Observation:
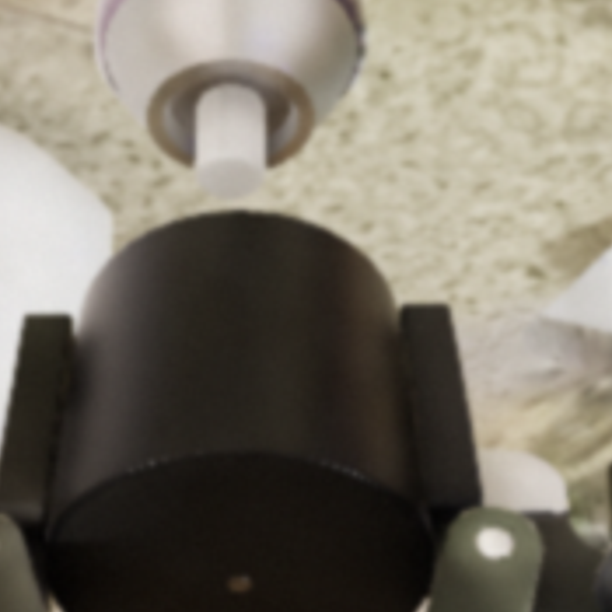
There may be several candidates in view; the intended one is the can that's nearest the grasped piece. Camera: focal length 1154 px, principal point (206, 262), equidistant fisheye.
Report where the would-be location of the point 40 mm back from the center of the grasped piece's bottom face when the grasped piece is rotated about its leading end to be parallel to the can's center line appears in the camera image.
(237, 578)
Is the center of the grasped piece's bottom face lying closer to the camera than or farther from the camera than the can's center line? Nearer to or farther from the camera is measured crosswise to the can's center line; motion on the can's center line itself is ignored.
farther
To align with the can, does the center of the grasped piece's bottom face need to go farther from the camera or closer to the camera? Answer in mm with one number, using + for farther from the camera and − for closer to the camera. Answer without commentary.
-6.1
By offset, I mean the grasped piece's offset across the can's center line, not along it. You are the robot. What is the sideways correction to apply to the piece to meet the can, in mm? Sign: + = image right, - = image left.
-1.7 mm
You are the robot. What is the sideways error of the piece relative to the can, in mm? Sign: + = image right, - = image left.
+1.7 mm
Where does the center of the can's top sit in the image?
(229, 180)
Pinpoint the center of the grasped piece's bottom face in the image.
(239, 340)
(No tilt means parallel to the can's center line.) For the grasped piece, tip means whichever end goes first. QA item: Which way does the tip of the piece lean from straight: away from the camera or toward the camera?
The tip leans 15° away from the camera.
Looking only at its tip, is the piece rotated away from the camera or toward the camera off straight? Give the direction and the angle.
Away from the camera, 15°
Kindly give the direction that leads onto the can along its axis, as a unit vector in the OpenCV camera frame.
[0.02, -0.81, 0.59]
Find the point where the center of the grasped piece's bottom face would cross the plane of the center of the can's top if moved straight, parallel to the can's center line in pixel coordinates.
(239, 203)
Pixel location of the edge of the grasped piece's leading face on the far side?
(238, 450)
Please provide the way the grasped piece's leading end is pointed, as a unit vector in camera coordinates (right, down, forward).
[0.02, -0.62, 0.79]
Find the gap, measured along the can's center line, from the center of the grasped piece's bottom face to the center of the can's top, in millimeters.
28.1 mm
